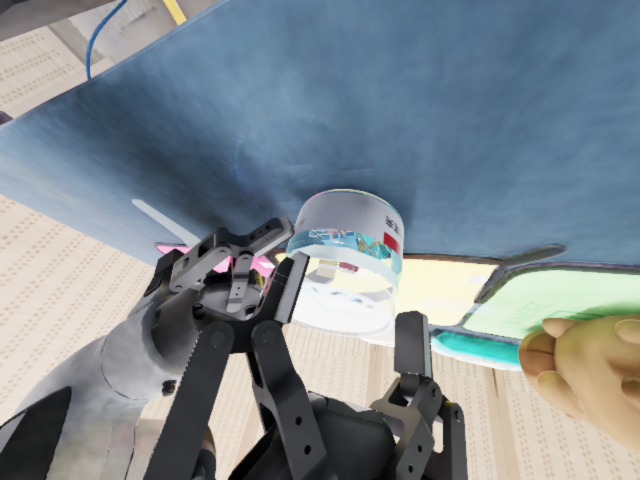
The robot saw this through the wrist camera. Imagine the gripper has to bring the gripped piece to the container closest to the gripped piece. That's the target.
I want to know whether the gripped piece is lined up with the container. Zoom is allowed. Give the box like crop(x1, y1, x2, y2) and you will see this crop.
crop(210, 160, 440, 390)
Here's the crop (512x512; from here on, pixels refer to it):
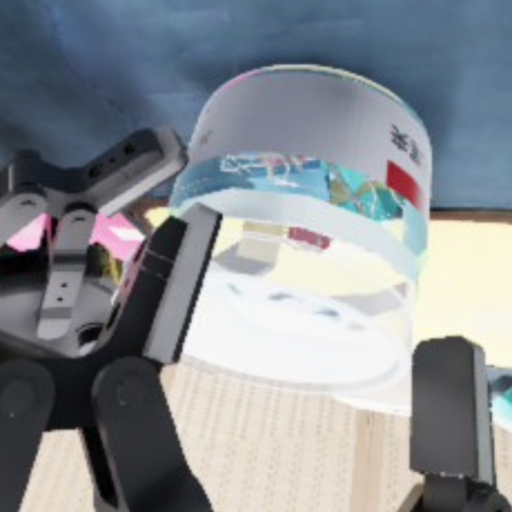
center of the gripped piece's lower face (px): (261, 308)
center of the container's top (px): (284, 277)
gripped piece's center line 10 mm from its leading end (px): (256, 335)
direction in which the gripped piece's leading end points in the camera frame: [0.20, -0.77, 0.61]
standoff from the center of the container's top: 14.9 mm
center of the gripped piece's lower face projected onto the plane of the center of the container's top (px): (270, 269)
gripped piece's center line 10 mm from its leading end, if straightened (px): (255, 336)
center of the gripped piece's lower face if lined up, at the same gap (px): (276, 315)
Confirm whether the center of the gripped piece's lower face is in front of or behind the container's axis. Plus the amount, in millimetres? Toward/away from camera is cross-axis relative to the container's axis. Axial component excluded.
Can't tell exactly from this view: somewhere between 10.0 mm in front and 1.0 mm behind. I'd look again from closer, or from another side.
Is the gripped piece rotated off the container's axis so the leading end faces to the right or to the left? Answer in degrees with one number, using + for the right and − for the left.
-2
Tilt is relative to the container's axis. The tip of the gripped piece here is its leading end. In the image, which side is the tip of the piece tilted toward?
Left
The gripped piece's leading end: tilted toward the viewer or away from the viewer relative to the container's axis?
away
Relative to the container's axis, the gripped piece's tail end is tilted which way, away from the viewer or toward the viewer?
toward
